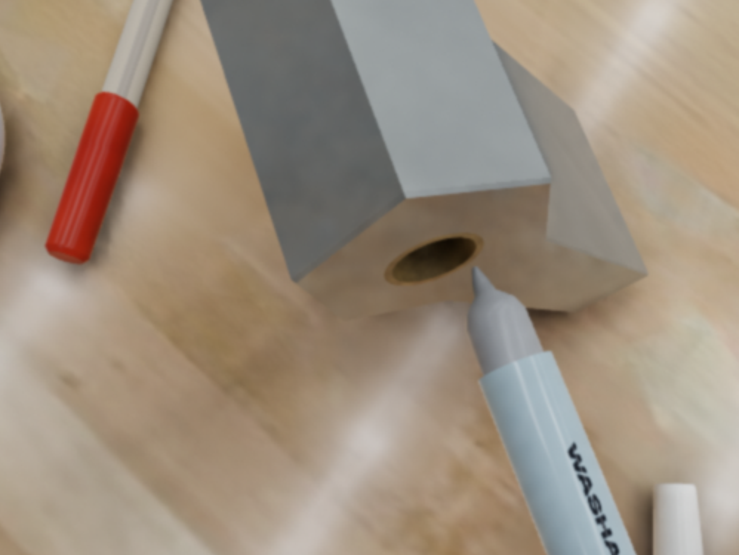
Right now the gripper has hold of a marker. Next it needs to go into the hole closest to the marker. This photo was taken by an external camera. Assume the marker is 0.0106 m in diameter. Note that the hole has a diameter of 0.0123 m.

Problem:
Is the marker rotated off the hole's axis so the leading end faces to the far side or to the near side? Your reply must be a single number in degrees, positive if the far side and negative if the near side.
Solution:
-2
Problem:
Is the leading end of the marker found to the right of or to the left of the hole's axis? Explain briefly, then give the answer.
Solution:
Leading end at (474, 267), hole at (434, 260)
Gap along the axis ≈ 3.0 mm
Pushed straight in, it lands at (466, 248)
Its miss has a component of 34.6 px right
Scale that way ≈ 7.26 px/mm
Offset = 34.6 / 7.26 = 4.8 mm
Final answer: right
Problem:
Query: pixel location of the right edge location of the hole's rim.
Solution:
(476, 244)
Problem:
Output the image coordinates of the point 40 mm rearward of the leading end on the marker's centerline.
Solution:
(588, 550)
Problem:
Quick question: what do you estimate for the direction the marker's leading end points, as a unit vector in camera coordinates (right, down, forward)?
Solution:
[-0.36, -0.92, 0.15]
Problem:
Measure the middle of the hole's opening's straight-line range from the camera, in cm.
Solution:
8.2 cm
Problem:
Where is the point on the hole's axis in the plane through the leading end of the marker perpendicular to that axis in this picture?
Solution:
(441, 280)
